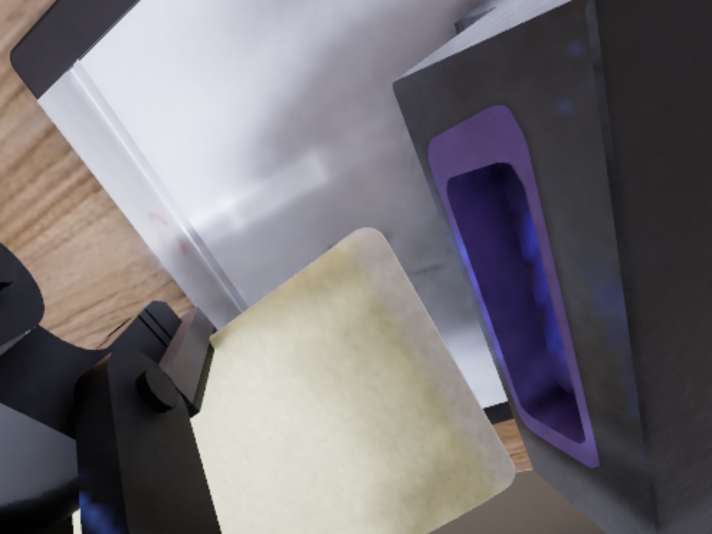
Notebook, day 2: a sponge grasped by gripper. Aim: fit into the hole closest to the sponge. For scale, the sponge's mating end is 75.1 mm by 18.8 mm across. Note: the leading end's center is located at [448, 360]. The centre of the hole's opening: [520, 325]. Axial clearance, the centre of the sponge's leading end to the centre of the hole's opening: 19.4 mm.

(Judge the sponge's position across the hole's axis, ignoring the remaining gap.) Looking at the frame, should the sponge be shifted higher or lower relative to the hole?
Lower

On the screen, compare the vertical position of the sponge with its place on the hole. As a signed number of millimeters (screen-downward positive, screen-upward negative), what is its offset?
-1.9 mm

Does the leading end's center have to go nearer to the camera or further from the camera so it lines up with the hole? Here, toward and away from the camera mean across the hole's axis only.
Further

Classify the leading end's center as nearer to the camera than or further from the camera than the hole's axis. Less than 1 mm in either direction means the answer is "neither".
Nearer

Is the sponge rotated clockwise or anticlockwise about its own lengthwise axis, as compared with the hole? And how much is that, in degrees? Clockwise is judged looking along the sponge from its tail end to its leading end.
7° anticlockwise

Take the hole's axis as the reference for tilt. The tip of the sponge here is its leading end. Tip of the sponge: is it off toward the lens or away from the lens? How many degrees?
Toward the lens, 4°

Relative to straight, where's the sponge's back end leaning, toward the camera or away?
It's leaning away from the camera.

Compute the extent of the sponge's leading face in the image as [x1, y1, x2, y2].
[368, 222, 520, 471]

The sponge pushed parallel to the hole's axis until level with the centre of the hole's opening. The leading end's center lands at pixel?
[525, 311]
